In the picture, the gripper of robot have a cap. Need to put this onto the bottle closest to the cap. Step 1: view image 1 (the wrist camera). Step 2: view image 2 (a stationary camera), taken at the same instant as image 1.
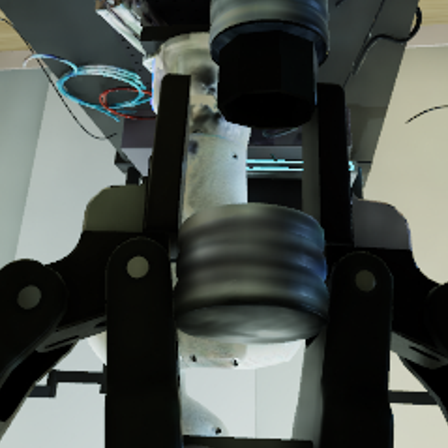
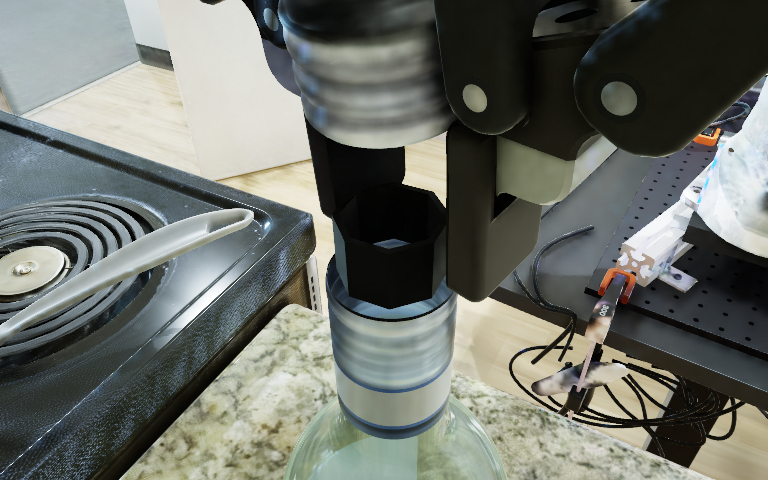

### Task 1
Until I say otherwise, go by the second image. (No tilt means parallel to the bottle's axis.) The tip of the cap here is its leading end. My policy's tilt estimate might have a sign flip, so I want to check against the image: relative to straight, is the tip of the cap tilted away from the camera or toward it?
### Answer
The tip is tilted away from the camera.
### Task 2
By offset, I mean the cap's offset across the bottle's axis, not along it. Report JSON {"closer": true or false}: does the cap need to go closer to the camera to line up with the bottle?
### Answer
{"closer": false}
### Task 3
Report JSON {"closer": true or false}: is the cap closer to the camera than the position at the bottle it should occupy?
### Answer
{"closer": true}
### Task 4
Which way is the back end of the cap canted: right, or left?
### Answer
It's canted left.
